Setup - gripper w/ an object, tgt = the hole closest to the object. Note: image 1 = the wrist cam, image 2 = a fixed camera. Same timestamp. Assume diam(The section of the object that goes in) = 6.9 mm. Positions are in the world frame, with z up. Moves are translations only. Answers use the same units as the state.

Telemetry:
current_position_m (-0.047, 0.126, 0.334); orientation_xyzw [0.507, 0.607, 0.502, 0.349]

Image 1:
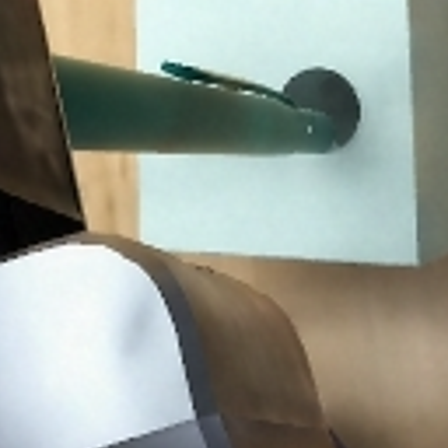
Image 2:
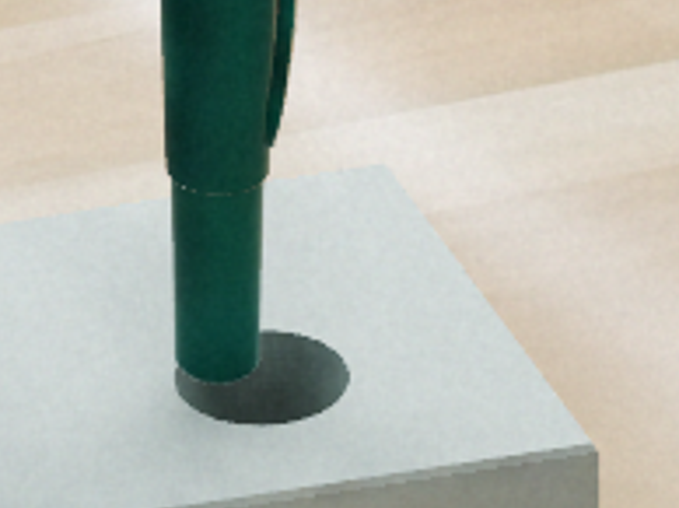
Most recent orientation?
[0.507, 0.607, 0.502, 0.349]
